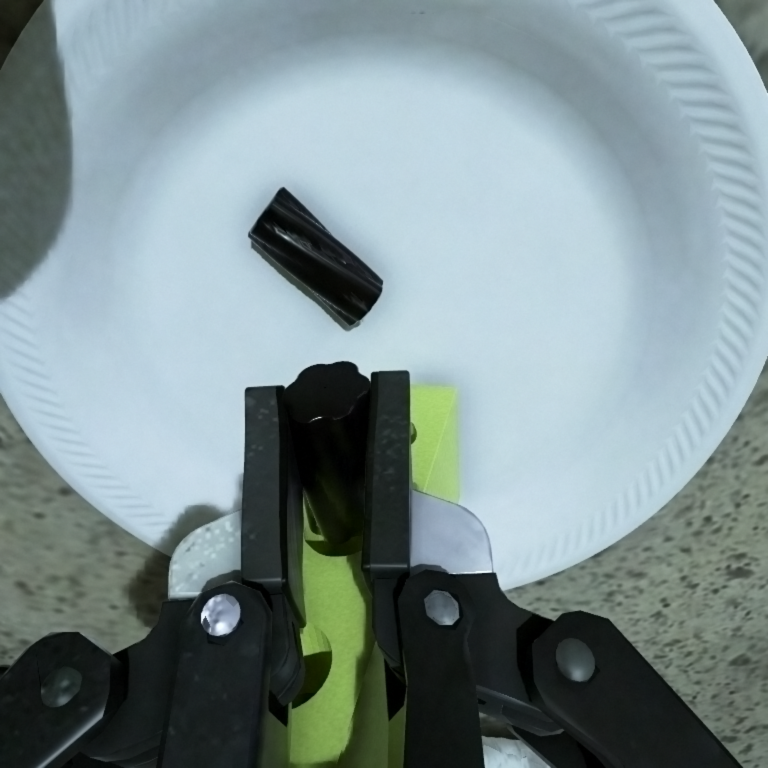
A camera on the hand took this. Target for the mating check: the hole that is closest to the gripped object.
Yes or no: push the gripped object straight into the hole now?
No. Tilt the gripped object's back end 13 degrees away from the camera, pivoting on its leading end. Then slide it straight in.
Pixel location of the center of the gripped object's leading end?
(344,515)
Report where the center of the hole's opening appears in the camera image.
(343,525)
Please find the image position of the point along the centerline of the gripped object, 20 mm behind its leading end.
(334,461)
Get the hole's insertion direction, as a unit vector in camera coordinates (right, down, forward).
[0.09, 0.85, 0.53]
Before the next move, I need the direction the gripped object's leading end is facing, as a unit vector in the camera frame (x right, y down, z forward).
[0.05, 0.71, 0.70]
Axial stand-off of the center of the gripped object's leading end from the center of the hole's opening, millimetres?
3.0 mm
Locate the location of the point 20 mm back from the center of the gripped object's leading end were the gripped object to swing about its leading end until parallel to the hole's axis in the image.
(332,446)
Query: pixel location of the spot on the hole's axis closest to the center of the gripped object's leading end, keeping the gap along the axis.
(342,515)
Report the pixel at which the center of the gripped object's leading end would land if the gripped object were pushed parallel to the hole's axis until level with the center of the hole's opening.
(345,525)
